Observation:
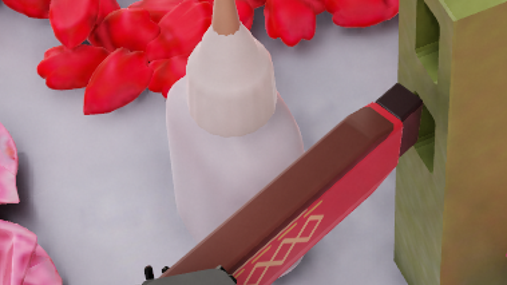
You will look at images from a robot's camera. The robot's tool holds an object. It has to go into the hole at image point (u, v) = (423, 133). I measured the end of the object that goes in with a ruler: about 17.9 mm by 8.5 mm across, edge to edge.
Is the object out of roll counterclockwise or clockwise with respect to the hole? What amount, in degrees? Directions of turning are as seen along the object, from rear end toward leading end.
Clockwise, 2 degrees
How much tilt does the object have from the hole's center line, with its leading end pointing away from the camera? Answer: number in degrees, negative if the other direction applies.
15
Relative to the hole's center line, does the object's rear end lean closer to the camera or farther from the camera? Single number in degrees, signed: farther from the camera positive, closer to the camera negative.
-15
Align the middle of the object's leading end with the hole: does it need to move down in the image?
Yes
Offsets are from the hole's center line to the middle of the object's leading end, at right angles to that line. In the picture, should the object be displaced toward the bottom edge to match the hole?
Yes
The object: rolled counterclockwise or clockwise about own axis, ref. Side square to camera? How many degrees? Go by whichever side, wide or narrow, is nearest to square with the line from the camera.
Counterclockwise, 24 degrees
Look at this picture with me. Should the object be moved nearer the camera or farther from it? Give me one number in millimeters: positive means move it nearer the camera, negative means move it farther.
-12.0 mm
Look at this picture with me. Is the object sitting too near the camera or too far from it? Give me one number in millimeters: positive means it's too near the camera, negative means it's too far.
+12.0 mm
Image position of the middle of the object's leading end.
(408, 111)
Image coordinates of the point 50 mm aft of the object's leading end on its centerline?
(232, 265)
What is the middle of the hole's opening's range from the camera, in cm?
40.8 cm
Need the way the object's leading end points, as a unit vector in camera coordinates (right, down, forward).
[0.67, -0.55, 0.50]
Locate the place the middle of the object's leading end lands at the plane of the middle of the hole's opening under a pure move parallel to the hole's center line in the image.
(431, 102)
